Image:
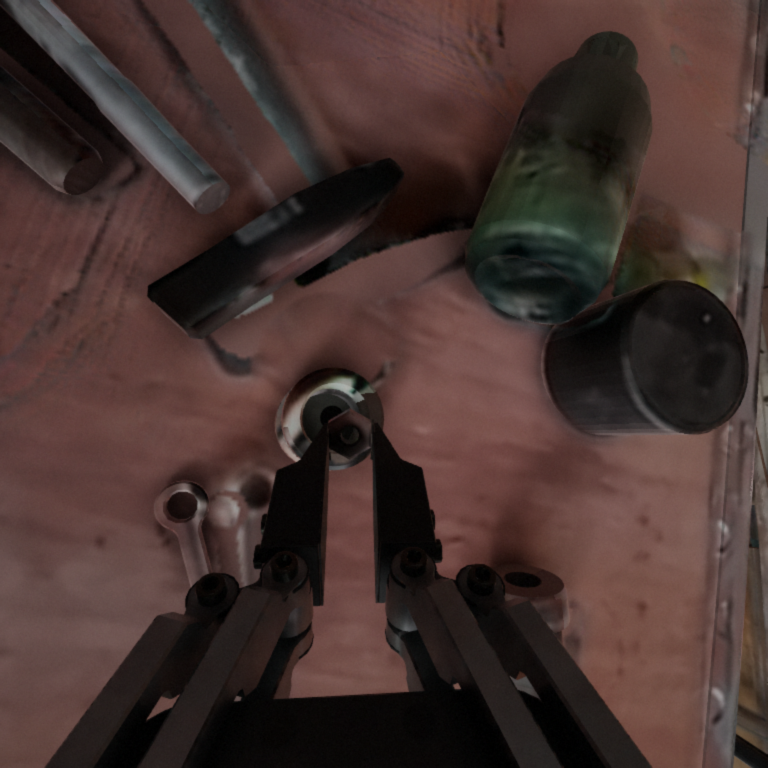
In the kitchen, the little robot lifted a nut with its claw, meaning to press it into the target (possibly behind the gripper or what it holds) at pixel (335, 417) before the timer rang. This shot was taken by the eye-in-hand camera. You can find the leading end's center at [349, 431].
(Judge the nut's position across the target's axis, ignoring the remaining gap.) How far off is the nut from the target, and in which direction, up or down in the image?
5.0 mm down
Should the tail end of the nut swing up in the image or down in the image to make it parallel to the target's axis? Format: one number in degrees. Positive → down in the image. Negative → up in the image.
-9
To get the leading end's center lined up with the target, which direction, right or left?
left
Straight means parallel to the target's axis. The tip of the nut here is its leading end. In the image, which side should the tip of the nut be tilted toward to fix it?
Left
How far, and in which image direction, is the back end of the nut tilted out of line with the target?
12° to the left
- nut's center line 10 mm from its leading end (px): [349, 435]
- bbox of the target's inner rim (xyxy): [301, 383, 369, 452]
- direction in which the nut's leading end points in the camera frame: [-0.07, -0.03, 1.00]
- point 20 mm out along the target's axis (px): [347, 415]
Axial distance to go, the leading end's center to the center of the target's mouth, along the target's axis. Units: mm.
Unclear when looking along the axis: about 0 to 18 mm. A look from the side would settle it.
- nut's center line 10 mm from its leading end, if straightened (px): [356, 430]
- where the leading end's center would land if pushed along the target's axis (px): [343, 431]
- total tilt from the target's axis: 15°
